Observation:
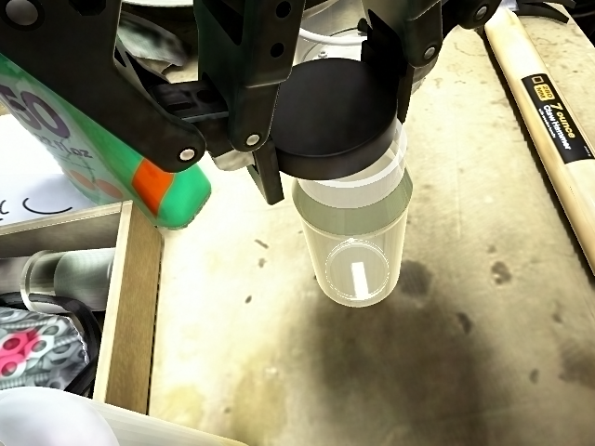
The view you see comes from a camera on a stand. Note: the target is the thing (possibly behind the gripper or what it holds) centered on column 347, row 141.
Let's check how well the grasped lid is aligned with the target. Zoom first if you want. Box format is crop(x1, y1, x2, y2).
crop(150, 10, 430, 290)
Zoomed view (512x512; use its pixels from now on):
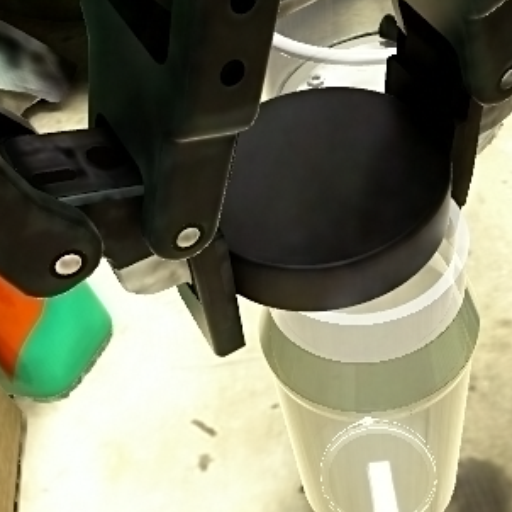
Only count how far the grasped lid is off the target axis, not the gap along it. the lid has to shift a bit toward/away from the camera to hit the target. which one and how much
toward, 8 mm
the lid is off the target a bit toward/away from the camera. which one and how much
away, 8 mm
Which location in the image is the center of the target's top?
(361, 240)
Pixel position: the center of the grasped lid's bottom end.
(321, 213)
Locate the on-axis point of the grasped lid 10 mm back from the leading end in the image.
(315, 174)
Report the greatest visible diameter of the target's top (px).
214
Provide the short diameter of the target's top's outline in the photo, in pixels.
157
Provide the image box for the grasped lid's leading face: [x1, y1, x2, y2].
[198, 130, 449, 312]
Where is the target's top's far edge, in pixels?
(352, 168)
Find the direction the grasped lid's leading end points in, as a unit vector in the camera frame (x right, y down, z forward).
[0.16, 0.54, 0.83]
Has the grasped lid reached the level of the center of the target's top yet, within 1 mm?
Yes
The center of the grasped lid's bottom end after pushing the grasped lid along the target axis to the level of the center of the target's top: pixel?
(321, 215)
